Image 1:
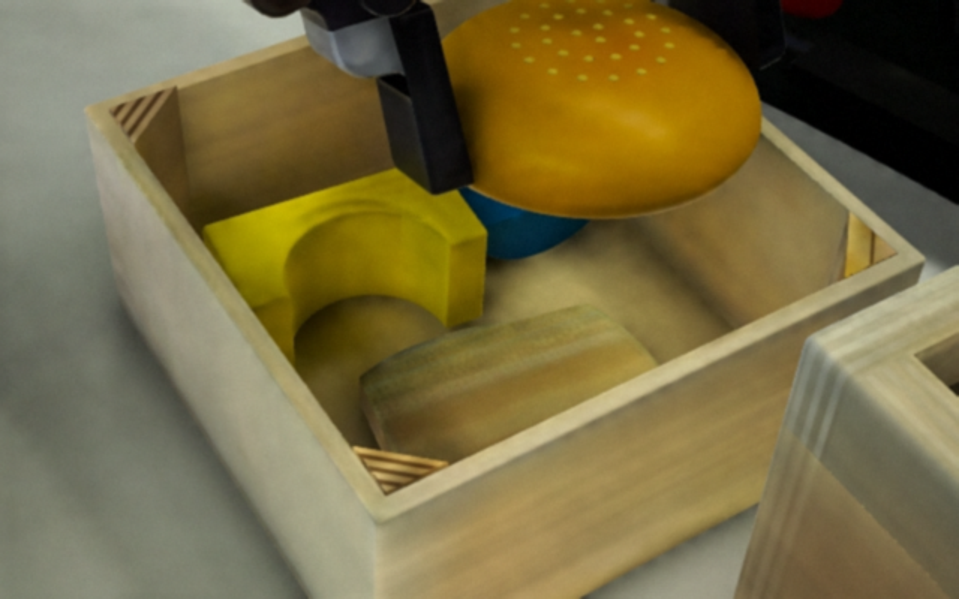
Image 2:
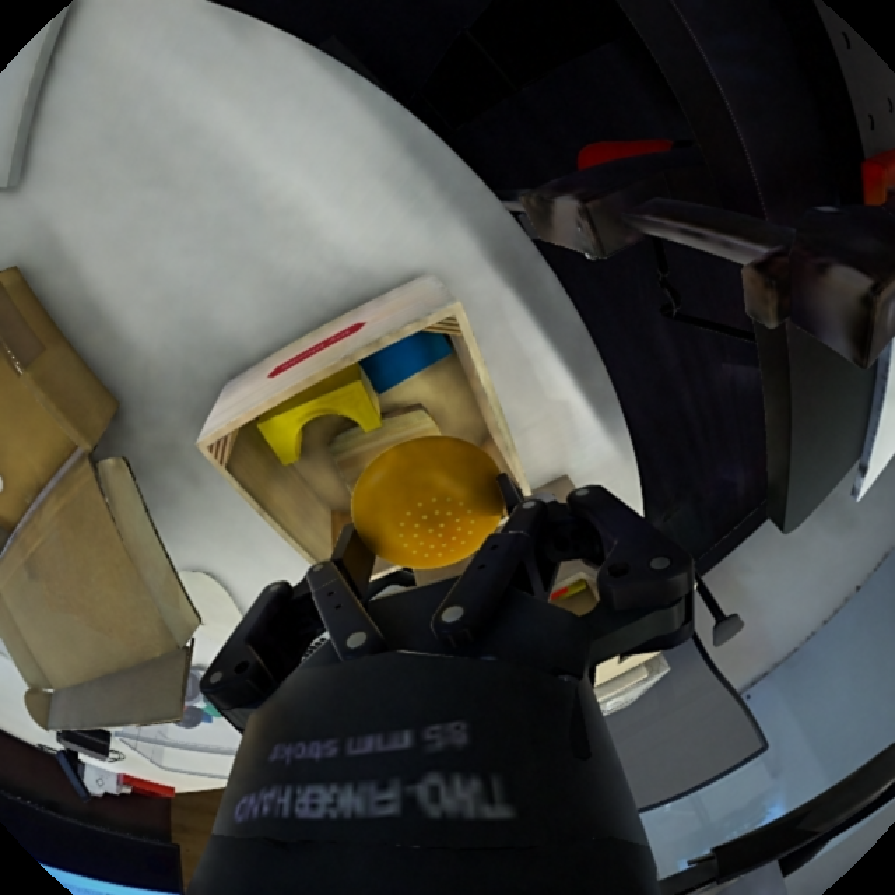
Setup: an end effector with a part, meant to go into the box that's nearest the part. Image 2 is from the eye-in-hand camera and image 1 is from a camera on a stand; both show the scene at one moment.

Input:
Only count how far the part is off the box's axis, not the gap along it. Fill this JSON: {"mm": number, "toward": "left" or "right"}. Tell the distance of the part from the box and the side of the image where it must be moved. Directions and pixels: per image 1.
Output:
{"mm": 18.8, "toward": "left"}
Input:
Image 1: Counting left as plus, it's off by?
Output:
-18.8 mm
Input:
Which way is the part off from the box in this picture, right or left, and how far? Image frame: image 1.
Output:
Right, 18.8 mm
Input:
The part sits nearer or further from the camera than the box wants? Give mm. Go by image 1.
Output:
Further, 3.0 mm.
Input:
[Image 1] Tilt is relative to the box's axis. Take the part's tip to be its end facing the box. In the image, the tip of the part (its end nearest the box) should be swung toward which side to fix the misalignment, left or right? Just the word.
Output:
left
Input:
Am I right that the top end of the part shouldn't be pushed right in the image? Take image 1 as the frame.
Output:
No
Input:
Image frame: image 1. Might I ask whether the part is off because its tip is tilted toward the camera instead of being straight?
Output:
Yes
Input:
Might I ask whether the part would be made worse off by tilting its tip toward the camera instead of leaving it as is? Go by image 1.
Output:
Yes
